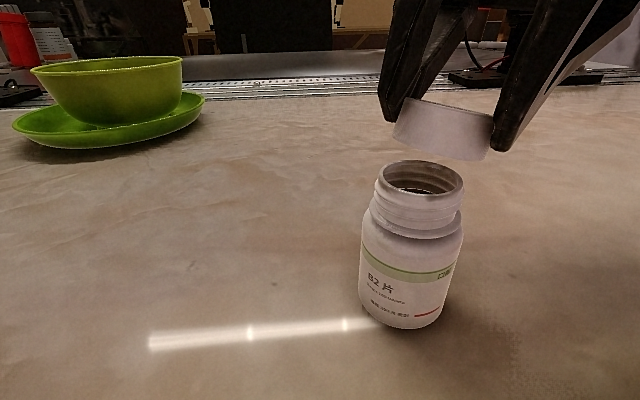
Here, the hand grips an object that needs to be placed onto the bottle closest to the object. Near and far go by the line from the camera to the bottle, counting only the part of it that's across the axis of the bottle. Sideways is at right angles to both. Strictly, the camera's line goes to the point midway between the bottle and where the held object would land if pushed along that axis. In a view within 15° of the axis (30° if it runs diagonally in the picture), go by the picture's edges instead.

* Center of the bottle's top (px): (419, 175)
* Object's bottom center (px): (435, 146)
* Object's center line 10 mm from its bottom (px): (448, 111)
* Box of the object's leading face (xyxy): [391, 134, 484, 162]
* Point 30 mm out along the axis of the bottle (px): (441, 52)
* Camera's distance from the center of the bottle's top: 8.4 cm
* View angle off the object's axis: 82°
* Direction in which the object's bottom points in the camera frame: [-0.19, 0.90, 0.40]
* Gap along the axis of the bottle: 4.6 mm
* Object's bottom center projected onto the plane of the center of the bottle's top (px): (432, 161)
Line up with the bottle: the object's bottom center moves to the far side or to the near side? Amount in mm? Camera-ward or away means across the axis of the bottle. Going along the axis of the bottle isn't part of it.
Near side, 10.7 mm
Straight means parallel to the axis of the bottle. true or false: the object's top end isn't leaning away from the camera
false
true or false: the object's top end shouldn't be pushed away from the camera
true
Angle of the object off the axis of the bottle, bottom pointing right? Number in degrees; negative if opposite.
-9
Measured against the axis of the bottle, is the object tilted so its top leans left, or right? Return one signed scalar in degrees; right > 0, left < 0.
9
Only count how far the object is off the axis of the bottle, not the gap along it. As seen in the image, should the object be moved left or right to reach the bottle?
Left
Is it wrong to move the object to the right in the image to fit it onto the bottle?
Yes
